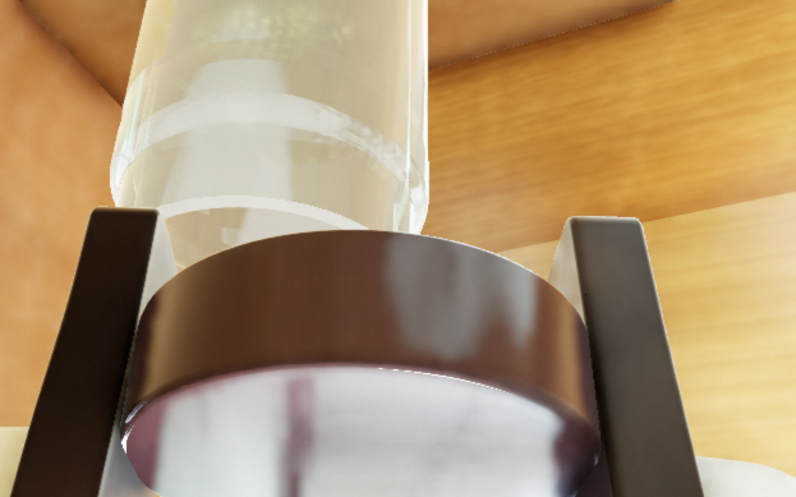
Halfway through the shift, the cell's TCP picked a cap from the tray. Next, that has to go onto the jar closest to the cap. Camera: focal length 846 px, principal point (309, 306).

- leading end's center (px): (358, 362)
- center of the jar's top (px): (260, 287)
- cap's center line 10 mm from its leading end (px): (356, 455)
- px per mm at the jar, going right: 8.0
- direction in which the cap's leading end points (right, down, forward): [0.06, -0.84, 0.54]
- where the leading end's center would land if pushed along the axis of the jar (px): (363, 226)
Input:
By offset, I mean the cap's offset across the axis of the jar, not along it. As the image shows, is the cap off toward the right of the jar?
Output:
Yes
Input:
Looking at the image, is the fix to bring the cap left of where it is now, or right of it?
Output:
The fix is to bring it left.
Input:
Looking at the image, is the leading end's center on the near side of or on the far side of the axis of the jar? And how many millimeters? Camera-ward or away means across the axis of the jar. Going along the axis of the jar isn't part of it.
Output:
near side, 15.4 mm
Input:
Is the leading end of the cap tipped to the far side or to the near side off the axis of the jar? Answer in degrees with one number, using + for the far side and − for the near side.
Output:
4
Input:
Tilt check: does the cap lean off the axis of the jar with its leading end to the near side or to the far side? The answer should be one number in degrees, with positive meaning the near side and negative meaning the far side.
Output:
-4
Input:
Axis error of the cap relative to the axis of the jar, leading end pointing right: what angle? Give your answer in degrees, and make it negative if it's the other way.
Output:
0
